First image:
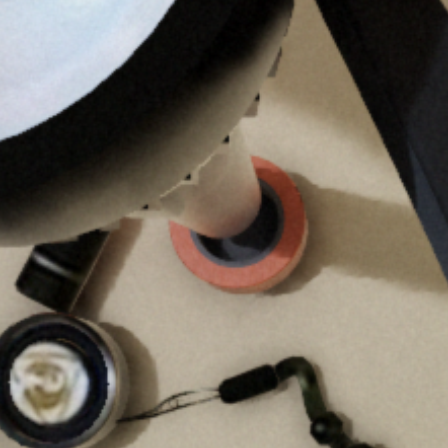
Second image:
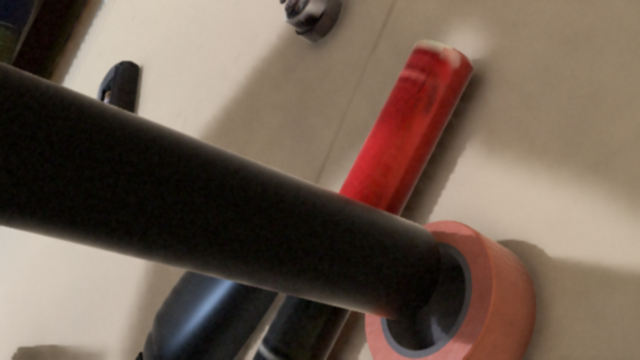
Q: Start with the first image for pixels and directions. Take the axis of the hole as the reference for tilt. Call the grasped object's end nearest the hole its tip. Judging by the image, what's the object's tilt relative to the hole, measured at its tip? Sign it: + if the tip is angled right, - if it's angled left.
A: -3.6°

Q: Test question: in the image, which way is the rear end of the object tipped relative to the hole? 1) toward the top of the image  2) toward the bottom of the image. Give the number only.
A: 2

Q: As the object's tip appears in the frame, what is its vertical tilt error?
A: Tip tilted up

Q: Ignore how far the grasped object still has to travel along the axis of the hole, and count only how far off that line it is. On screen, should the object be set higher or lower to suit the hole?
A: lower

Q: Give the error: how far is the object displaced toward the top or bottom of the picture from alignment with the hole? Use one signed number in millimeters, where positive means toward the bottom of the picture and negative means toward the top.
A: -6.9 mm

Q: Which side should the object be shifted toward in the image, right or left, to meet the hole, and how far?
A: Right, 4.8 mm

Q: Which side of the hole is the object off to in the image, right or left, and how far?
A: Left, 4.8 mm
